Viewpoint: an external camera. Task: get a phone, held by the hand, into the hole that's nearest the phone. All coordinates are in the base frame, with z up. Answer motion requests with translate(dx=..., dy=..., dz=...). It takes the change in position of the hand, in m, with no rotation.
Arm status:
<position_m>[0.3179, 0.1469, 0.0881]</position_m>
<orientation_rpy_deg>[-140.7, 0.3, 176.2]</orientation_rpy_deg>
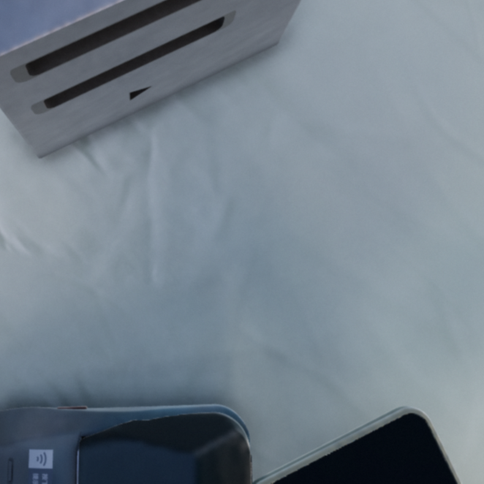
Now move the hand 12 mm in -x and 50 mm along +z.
translate(dx=-0.0120, dy=0.0000, dz=0.0500)
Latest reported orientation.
[-140.7, 0.3, 176.2]
